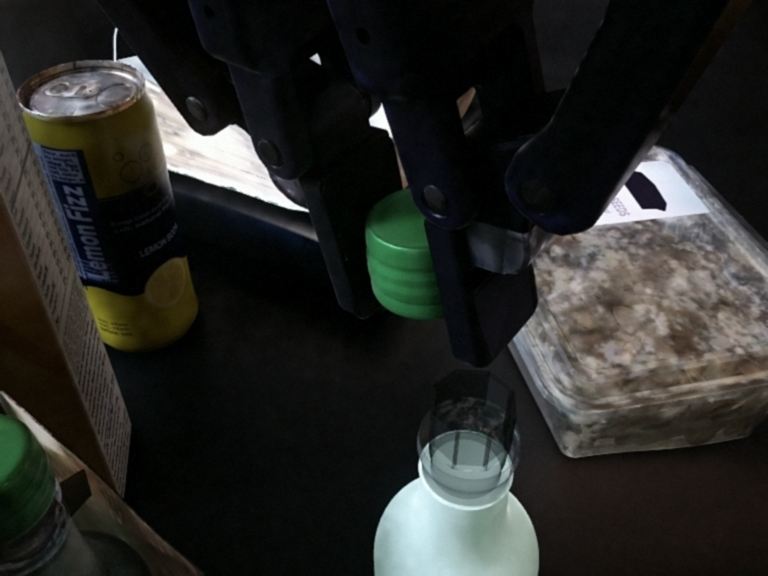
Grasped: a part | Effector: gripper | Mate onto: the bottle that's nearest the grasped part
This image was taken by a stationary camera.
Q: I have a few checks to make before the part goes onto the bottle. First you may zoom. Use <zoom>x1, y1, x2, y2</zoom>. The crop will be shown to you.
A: <zoom>210, 170, 540, 500</zoom>
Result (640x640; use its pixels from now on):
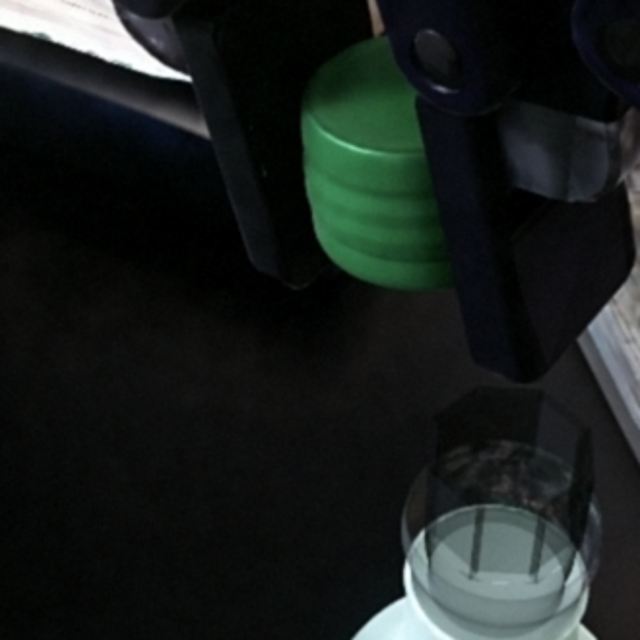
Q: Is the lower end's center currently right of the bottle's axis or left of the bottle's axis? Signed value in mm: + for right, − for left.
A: -11.5
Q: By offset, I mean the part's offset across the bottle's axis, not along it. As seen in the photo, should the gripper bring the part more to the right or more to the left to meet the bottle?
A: It should bring it more to the right.
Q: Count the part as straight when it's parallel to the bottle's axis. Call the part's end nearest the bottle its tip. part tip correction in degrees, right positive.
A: -6
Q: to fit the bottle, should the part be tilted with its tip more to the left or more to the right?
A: left
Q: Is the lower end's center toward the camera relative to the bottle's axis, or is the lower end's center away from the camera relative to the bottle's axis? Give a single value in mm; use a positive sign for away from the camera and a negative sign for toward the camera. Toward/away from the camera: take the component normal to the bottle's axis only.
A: 4.4
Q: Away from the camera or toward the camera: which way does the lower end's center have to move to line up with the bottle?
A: toward
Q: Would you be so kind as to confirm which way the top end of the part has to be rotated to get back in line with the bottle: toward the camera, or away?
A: Toward
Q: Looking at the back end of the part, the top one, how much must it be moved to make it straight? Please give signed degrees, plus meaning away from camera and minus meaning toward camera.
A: -4°
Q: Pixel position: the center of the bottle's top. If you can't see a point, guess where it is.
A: (511, 448)
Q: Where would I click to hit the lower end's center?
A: (429, 221)
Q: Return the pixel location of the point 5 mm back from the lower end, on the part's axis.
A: (426, 185)
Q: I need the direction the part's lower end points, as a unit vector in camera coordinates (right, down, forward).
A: [0.10, 0.79, 0.61]
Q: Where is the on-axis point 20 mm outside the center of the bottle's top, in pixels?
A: (524, 333)
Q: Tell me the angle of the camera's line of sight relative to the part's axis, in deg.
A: 53
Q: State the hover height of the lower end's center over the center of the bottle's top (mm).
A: 31.7
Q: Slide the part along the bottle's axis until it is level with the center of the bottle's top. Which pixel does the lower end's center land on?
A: (419, 411)
